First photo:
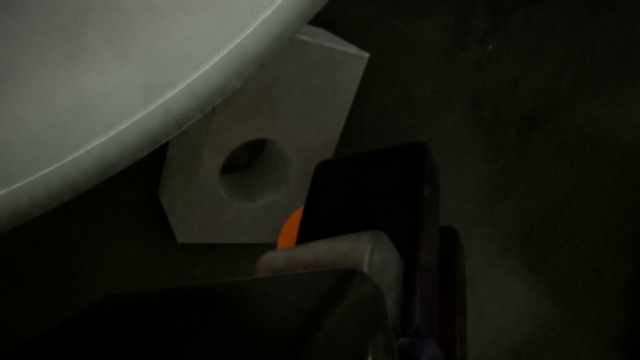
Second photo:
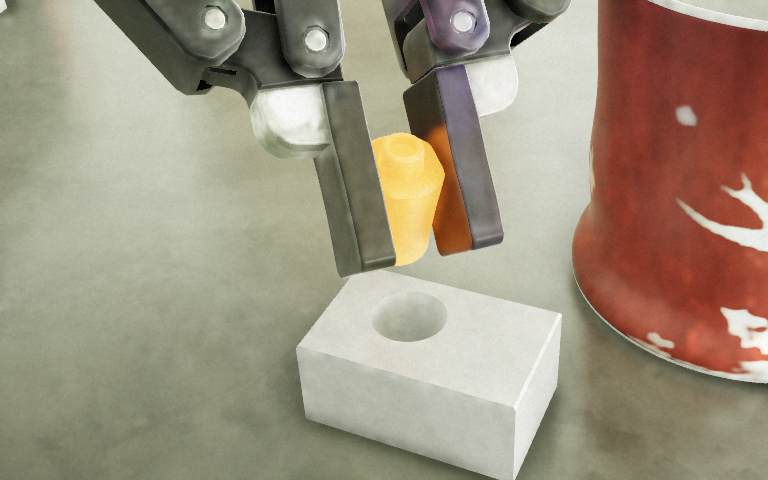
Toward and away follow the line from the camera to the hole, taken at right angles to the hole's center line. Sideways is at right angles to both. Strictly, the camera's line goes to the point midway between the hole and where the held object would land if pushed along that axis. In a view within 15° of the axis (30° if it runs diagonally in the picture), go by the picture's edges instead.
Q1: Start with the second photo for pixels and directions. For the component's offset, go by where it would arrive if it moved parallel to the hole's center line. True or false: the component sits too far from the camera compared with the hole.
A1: False
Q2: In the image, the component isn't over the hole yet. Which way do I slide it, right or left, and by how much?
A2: Right, 2.6 mm
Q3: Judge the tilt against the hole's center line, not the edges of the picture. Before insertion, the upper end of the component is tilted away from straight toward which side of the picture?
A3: Right
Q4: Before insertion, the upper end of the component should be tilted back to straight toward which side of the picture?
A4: Left
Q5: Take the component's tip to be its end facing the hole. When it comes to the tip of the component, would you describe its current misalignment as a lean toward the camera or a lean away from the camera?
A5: Away
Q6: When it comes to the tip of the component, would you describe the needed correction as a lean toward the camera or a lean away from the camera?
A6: Toward
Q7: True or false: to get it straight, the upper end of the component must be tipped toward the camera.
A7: False
